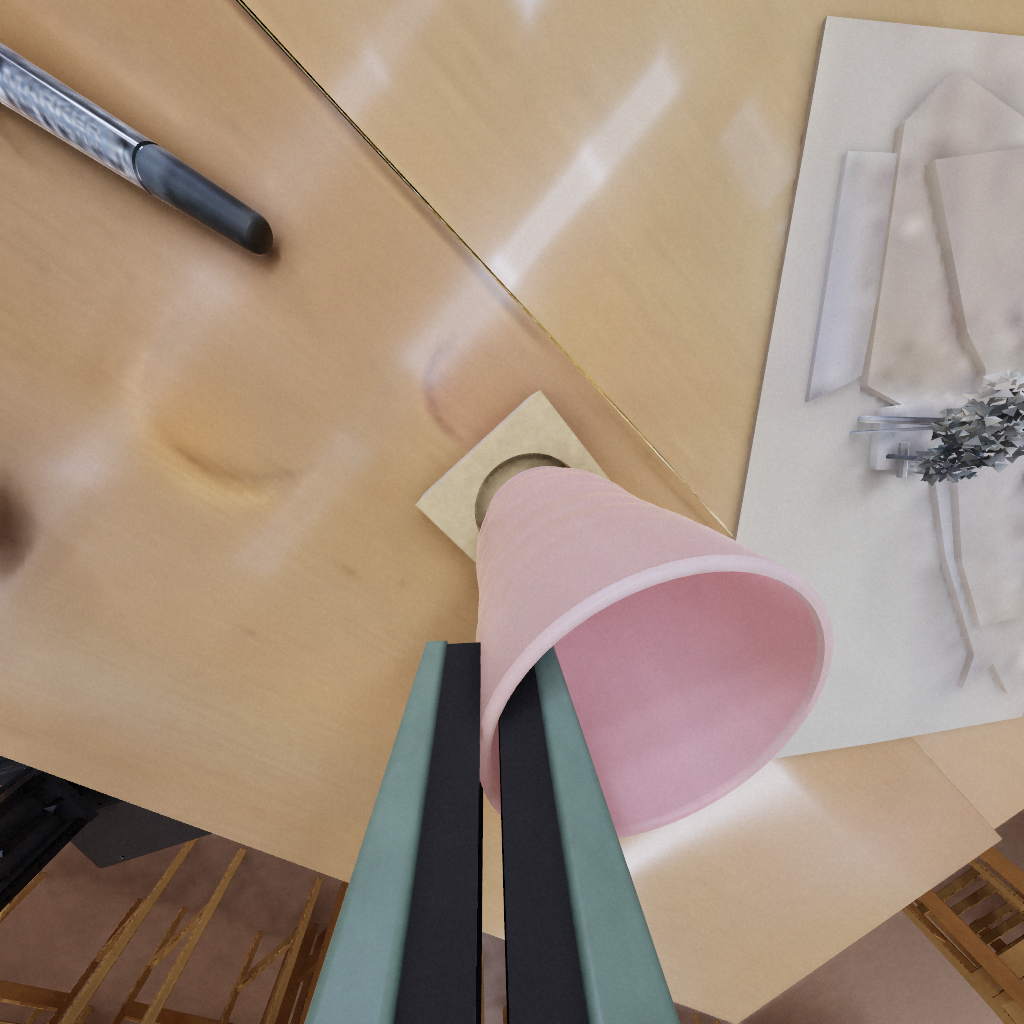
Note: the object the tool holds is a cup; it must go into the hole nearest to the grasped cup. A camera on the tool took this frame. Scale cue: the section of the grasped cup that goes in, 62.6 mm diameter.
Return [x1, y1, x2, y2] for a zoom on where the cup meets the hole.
[400, 420, 820, 840]
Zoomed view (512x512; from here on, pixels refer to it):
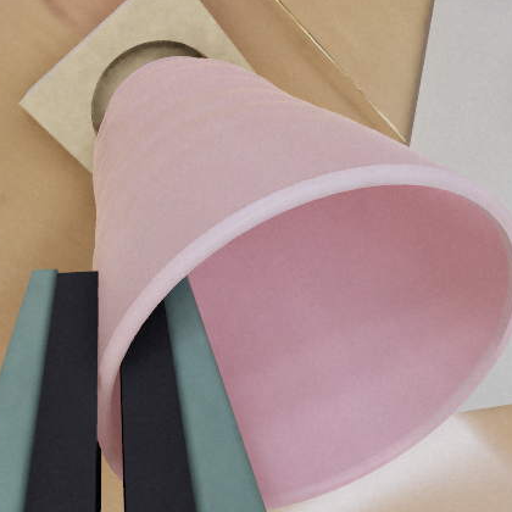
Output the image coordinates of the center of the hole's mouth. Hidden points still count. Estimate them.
(161, 110)
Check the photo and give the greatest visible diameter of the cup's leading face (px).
142
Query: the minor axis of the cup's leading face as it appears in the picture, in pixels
125
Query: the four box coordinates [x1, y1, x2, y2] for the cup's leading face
[103, 56, 239, 187]
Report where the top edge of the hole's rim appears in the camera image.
(162, 40)
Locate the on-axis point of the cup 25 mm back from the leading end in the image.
(193, 153)
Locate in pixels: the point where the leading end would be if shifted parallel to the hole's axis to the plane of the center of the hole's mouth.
(165, 114)
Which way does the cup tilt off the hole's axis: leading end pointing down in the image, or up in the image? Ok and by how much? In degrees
5° up
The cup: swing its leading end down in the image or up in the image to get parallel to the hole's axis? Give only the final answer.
Down
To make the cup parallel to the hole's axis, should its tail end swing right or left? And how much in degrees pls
4° left
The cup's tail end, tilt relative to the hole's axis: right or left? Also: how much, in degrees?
4° right
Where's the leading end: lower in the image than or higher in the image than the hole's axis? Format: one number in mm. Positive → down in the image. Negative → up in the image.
1.9
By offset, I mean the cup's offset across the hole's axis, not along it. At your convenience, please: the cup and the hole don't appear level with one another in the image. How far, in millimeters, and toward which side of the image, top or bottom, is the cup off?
Toward the bottom, 1.9 mm
